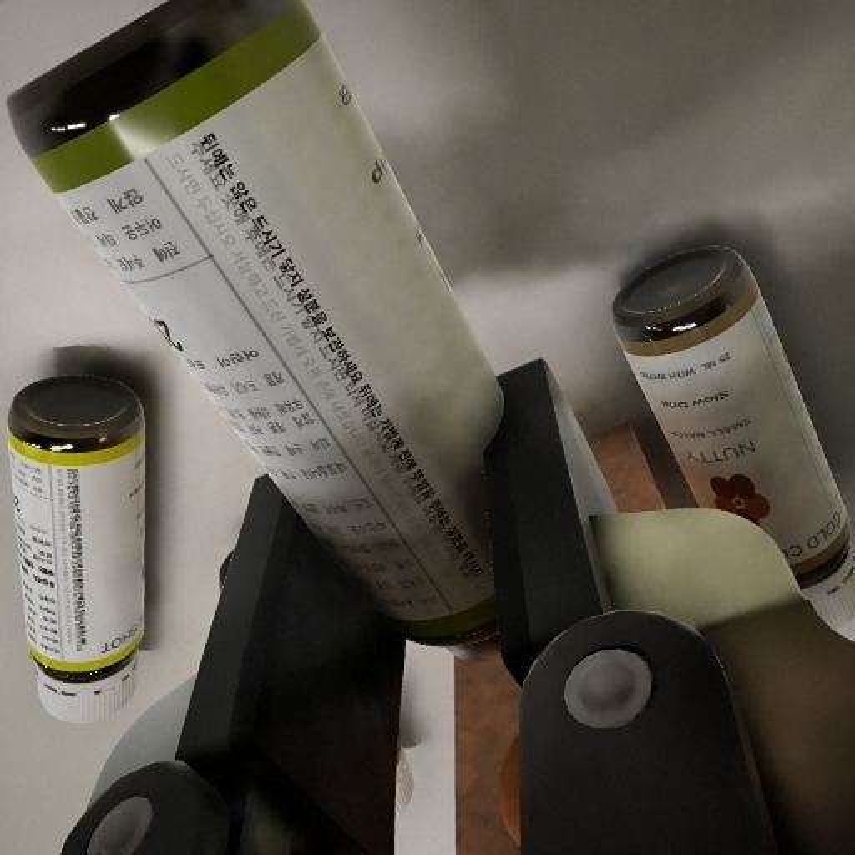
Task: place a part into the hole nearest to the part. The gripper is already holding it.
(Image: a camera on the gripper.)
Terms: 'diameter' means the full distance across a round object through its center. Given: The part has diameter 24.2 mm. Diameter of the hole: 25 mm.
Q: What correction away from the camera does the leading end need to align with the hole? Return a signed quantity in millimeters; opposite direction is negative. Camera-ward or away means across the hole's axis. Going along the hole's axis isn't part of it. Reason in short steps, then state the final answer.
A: Leading end at (496, 604), hole at (591, 770)
Gap along the axis ≈ 23.5 mm
Pushed straight in, it lands at (565, 728)
Its miss has a component of 49.2 px away from the camera
Scale that way ≈ 6.44 px/mm
Offset = 49.2 / 6.44 = 7.6 mm
Answer: -7.6
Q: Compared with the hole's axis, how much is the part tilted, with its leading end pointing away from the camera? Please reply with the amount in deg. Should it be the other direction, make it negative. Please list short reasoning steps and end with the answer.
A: If it were straight, the part would be seen about 52° from end-on
It's seen about 45° from end-on
Its rear end leans 52 - 45 = 7° toward the camera, so its leading end points away from the camera
Answer: 7
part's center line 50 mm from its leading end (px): (275, 251)
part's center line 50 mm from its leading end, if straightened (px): (288, 227)
